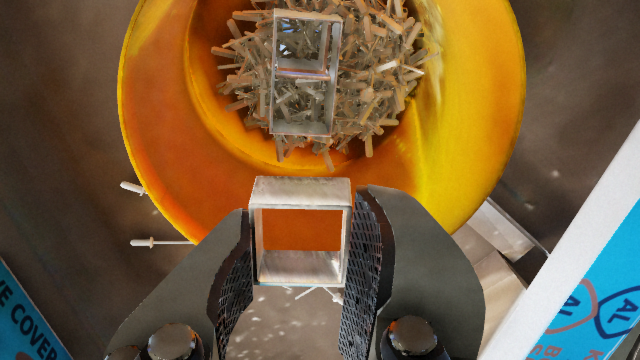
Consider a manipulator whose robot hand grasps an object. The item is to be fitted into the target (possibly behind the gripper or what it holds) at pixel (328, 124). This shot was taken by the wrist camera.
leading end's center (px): (302, 217)
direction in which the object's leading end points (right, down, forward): [0.01, -0.49, 0.87]
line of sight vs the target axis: 21 deg
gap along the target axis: 16.6 mm
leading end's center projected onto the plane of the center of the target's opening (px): (299, 189)
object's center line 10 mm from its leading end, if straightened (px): (304, 237)

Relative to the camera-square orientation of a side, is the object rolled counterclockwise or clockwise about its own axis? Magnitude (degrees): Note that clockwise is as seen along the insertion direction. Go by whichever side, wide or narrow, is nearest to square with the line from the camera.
3 deg counterclockwise

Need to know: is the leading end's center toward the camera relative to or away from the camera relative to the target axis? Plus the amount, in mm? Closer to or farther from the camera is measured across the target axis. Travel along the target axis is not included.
19.4 mm away

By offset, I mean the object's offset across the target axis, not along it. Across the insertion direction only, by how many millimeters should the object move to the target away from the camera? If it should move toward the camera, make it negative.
-19.4 mm

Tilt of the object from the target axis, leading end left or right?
right

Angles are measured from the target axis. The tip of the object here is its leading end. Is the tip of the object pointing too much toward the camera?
Yes

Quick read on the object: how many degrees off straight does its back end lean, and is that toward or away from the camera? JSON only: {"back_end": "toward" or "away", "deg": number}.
{"back_end": "away", "deg": 2}
